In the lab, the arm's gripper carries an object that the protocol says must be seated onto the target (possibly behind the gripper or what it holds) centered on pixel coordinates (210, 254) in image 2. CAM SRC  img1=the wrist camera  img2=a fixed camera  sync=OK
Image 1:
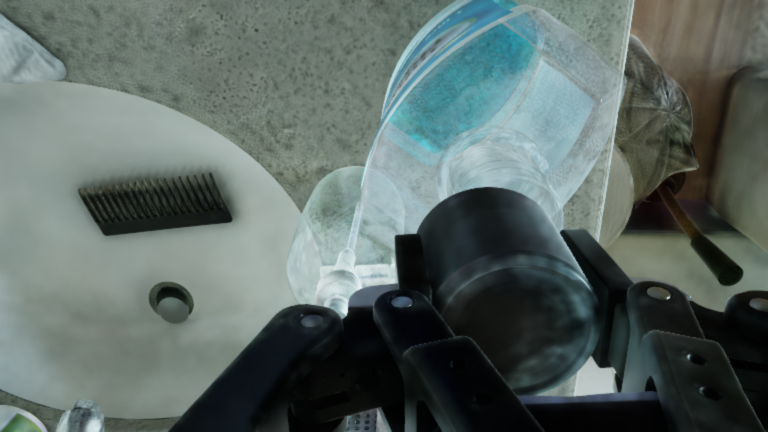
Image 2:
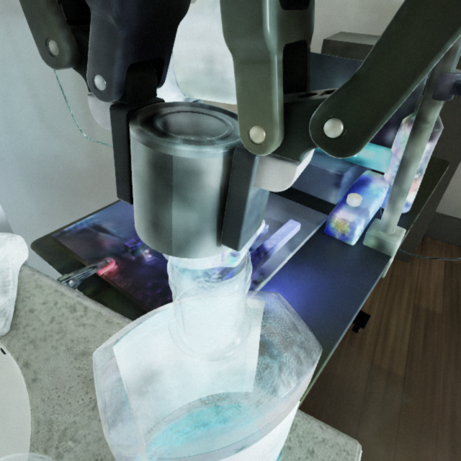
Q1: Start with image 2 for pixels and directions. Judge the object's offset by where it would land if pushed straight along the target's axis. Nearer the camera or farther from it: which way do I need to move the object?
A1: Nearer the camera.
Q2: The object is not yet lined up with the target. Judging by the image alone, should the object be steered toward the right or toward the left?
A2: Toward the right
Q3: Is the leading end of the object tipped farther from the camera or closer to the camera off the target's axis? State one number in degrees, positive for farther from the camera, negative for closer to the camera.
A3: +1
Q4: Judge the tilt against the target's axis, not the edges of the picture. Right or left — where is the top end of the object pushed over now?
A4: It is pushed over to the right.
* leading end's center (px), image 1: [484, 252]
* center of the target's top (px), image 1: [508, 227]
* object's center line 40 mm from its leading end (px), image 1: [513, 327]
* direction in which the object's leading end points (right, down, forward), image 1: [-0.01, -0.38, 0.92]
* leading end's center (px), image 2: [189, 223]
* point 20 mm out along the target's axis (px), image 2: [210, 216]
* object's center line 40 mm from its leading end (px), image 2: [193, 127]
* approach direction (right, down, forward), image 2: [-0.04, 0.79, 0.62]
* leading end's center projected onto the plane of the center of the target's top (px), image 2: [191, 249]
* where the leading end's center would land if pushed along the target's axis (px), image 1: [480, 231]
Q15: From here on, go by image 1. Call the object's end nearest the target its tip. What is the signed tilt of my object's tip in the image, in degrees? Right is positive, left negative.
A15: -4°
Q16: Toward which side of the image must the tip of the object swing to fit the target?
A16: Right
